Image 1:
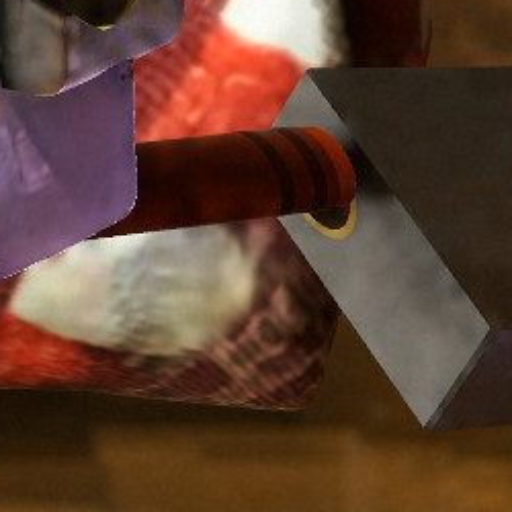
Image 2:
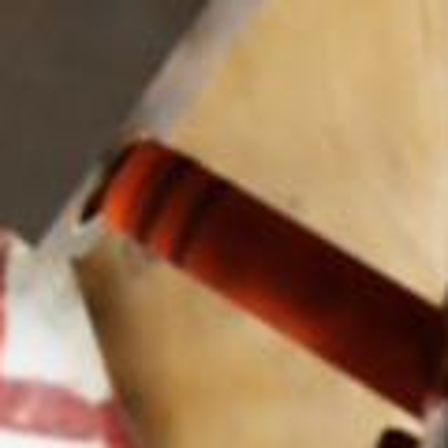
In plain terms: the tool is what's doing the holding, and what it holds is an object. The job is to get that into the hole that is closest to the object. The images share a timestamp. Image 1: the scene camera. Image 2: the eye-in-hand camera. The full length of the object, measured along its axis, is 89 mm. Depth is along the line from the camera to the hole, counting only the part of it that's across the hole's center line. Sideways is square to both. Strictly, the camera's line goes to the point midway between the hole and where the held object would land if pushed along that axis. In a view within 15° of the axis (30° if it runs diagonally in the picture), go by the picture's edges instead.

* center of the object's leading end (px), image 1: [329, 165]
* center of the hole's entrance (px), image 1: [319, 183]
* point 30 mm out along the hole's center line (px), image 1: [116, 190]
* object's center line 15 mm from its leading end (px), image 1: [235, 176]
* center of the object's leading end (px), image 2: [125, 176]
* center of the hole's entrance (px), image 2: [110, 182]
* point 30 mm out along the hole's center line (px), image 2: [300, 326]
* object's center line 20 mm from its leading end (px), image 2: [261, 260]
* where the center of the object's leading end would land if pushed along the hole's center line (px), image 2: [107, 162]
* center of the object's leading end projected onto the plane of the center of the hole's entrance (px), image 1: [348, 165]

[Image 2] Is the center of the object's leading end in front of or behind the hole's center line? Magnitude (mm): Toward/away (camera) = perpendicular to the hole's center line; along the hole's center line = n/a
5 mm in front

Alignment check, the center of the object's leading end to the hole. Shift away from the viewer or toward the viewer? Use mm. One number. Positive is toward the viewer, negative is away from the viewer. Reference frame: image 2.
-5

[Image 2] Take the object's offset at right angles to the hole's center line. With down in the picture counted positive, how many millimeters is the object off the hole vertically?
-2 mm

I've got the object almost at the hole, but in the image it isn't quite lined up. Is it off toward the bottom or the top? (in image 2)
top

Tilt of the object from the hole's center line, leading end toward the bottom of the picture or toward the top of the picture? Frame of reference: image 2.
down

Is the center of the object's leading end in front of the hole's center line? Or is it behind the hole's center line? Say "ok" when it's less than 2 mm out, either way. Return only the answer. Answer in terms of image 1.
in front

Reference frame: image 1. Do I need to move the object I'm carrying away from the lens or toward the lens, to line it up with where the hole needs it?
I need to move it away from the lens.
